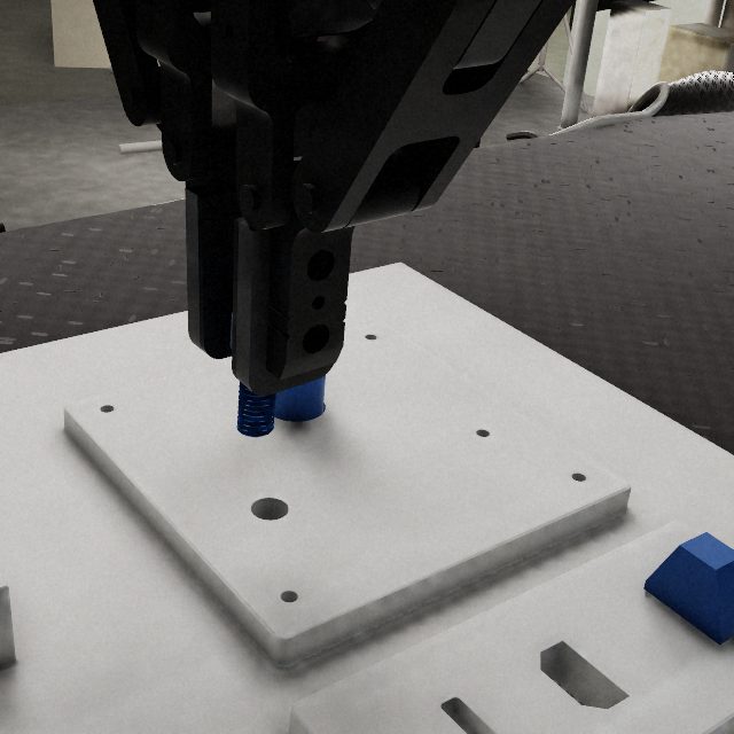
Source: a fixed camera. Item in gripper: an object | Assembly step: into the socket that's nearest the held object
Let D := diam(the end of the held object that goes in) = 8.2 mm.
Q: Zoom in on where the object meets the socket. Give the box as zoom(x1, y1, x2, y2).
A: zoom(120, 320, 390, 590)
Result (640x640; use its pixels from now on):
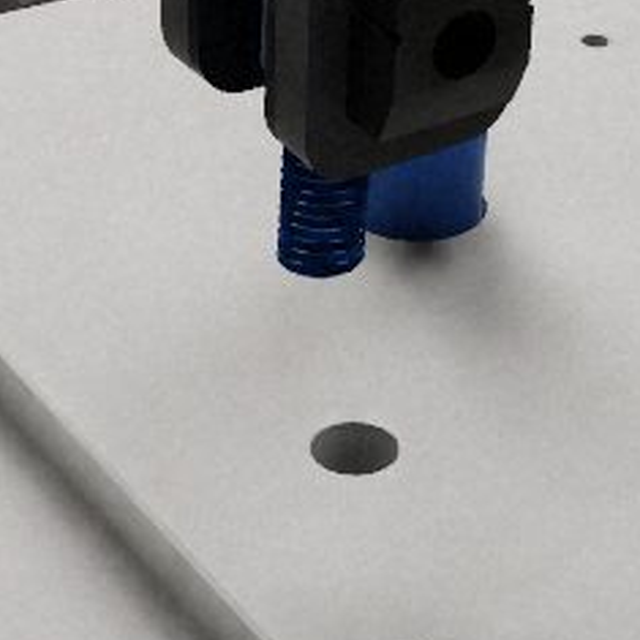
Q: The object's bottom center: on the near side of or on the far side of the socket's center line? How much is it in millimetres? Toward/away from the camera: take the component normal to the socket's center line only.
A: Near side, 8 mm
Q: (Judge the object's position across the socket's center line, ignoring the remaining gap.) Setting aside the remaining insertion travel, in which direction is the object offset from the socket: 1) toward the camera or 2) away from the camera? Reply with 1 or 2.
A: 1
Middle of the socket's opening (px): (354, 447)
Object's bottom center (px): (320, 258)
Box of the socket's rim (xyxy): [310, 422, 398, 473]
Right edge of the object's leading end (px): (364, 260)
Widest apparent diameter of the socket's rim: 88 px
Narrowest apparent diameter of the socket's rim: 51 px
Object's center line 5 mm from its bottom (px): (323, 212)
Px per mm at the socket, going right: 9.9
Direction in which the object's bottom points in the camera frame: [-0.10, 0.88, 0.47]
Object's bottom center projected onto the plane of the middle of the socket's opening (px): (311, 492)
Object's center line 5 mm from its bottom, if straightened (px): (321, 212)
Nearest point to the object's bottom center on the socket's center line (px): (365, 218)
